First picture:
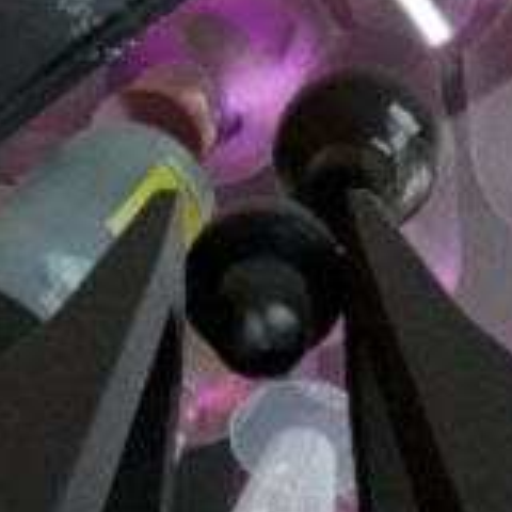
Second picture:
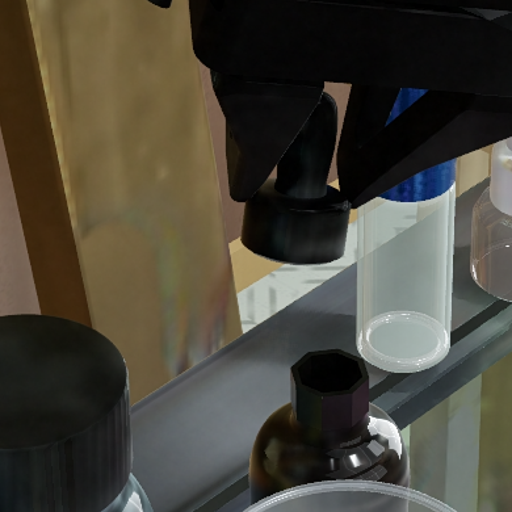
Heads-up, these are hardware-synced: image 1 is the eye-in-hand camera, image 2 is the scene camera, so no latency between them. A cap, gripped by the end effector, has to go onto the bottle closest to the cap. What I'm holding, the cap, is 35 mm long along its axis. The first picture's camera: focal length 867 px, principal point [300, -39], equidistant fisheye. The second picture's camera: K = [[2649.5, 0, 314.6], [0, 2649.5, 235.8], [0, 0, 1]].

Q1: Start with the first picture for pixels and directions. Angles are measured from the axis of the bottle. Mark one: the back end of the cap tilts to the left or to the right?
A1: right
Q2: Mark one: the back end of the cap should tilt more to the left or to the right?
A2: left
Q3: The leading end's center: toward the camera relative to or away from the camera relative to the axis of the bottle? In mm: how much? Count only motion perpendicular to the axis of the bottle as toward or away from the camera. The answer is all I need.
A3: toward, 0.5 mm
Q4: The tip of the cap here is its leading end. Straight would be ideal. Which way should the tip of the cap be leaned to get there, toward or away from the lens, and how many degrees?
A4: Toward the lens, 17°
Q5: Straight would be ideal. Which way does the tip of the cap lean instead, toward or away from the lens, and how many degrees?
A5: Away from the lens, 17°
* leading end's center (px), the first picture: [264, 269]
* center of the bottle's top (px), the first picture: [341, 205]
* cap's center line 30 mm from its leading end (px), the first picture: [260, 331]
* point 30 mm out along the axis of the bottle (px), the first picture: [317, 286]
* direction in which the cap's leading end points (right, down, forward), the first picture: [-0.03, 0.12, 0.99]
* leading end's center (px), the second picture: [291, 249]
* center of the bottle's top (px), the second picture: [329, 372]
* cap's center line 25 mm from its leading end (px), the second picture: [307, 135]
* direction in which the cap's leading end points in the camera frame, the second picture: [-0.13, 0.94, 0.32]
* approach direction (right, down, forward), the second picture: [0.00, 0.82, 0.57]
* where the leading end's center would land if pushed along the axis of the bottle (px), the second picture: [292, 368]
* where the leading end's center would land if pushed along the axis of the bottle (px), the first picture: [299, 188]
